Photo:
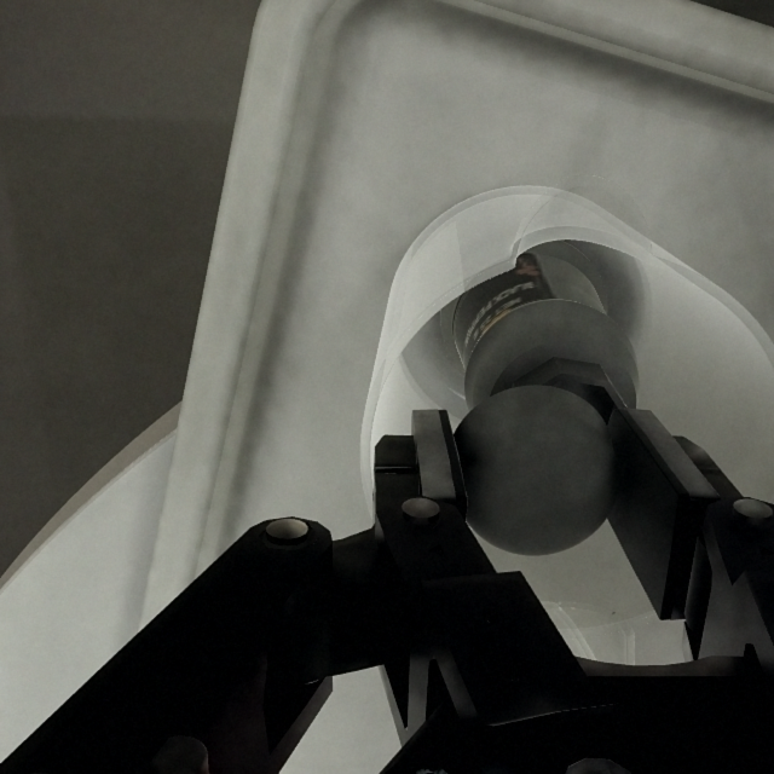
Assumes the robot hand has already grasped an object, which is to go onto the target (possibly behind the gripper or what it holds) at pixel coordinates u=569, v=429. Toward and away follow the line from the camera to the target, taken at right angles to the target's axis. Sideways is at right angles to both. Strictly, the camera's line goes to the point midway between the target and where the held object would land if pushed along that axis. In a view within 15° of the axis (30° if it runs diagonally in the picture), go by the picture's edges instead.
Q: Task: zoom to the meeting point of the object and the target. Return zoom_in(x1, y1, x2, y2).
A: zoom_in(310, 240, 700, 630)
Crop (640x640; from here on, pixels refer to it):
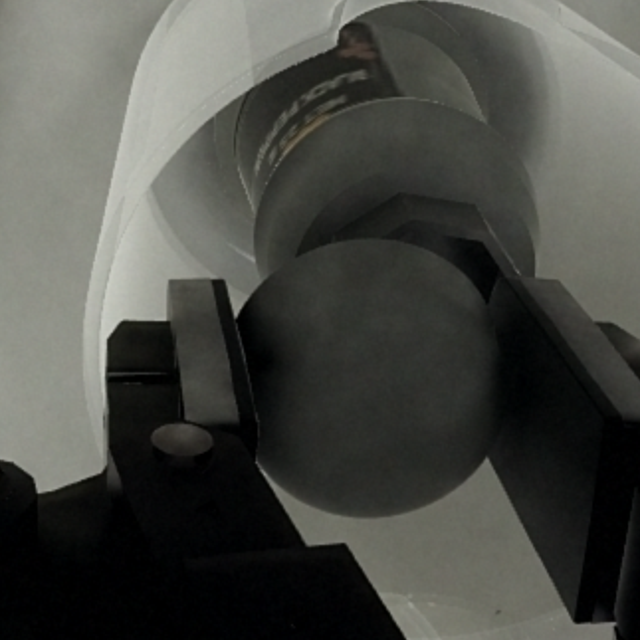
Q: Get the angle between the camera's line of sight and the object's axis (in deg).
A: 30
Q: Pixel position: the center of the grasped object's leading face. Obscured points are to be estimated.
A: (360, 364)
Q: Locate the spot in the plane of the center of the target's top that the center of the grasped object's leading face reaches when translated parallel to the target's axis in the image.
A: (343, 306)
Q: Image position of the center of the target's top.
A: (425, 311)
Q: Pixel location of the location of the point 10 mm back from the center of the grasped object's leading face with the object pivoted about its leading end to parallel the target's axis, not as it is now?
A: (373, 410)
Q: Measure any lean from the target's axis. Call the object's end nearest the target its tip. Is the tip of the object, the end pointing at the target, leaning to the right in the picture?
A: No
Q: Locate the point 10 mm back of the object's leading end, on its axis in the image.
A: (376, 408)
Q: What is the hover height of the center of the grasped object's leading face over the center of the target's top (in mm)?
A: 14
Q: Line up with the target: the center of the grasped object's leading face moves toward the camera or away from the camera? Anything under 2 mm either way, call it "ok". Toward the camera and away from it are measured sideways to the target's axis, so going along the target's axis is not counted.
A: Away
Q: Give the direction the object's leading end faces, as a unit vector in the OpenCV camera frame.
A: [-0.03, -0.39, 0.92]
